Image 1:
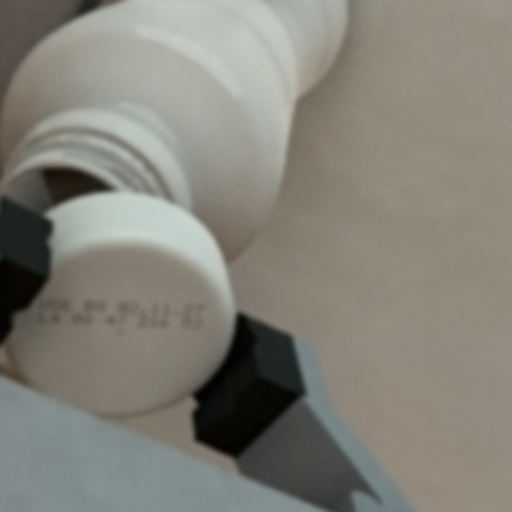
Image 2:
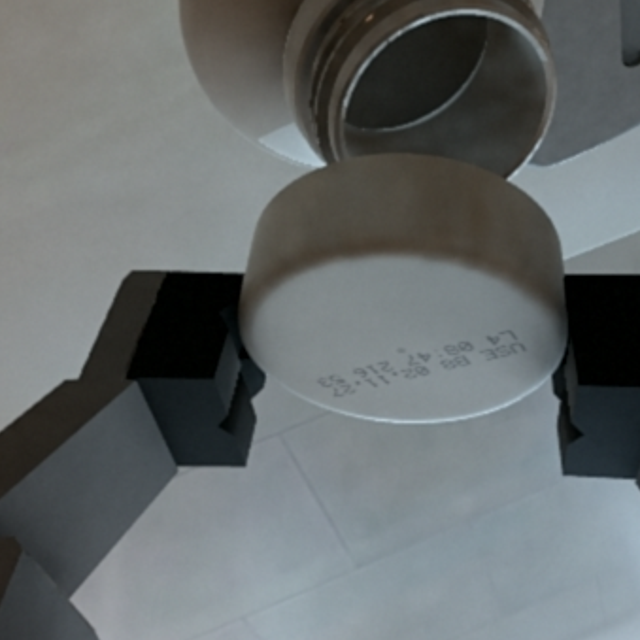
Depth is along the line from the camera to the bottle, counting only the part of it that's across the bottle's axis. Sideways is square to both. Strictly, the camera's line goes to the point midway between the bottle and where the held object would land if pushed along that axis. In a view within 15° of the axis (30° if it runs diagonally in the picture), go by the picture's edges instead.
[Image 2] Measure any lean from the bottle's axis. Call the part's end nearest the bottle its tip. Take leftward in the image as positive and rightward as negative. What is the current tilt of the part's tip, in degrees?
-23°
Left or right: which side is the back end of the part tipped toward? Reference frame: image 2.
Left
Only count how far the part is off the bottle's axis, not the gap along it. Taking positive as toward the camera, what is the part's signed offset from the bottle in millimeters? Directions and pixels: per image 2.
-4.1 mm
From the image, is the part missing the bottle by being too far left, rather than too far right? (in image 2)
Yes
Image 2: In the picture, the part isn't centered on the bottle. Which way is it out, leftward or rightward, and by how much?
Leftward, 14.6 mm
